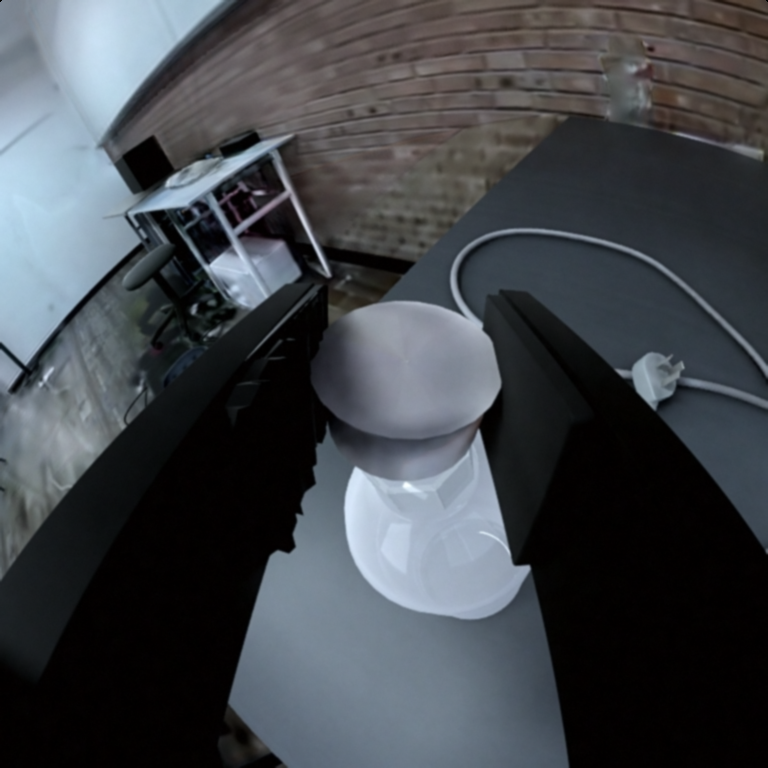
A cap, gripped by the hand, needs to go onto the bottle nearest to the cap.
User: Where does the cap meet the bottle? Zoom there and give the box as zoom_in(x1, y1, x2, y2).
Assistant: zoom_in(280, 350, 490, 560)
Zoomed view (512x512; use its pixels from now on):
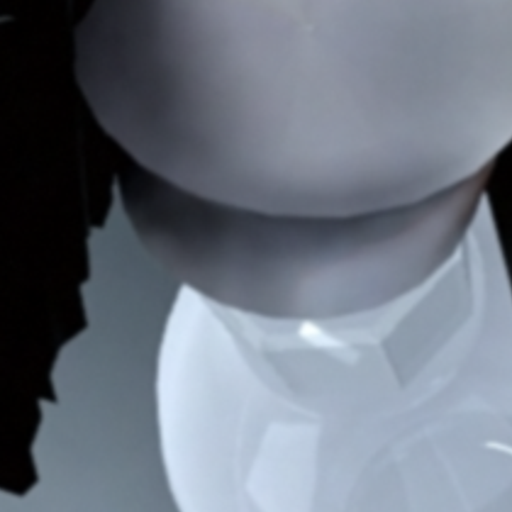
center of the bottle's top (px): (320, 218)
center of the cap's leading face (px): (300, 157)
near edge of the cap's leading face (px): (370, 310)
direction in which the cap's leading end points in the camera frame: [0.00, 0.67, 0.74]
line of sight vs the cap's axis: 38°
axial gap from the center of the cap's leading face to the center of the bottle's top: 6 mm
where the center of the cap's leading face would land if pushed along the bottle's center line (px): (315, 189)
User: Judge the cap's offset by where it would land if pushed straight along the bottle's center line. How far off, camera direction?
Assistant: 3 mm too far from the camera.
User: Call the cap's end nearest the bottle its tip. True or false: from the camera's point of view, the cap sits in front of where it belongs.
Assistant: False
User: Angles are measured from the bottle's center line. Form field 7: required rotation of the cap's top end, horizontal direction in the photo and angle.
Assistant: Left, 17°
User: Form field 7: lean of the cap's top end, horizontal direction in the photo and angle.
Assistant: Right, 17°
